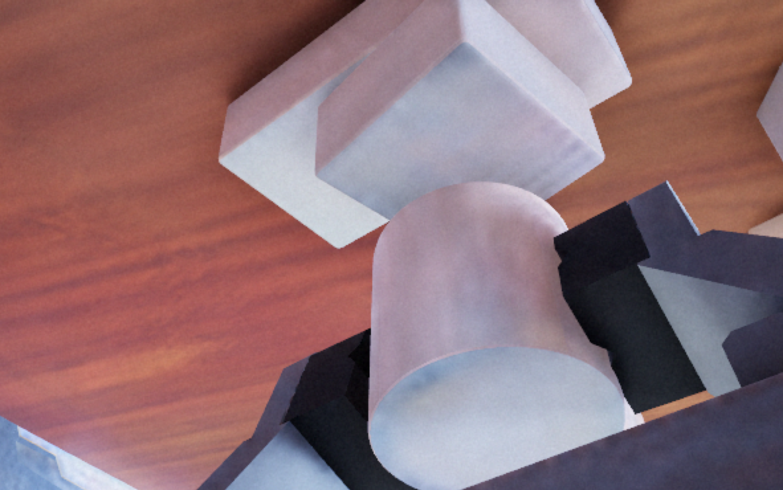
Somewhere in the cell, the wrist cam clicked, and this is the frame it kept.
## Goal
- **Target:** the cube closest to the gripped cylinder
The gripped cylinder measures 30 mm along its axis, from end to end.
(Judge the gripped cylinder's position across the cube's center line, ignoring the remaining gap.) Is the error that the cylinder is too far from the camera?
Yes
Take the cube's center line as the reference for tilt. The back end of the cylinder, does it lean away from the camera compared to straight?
No
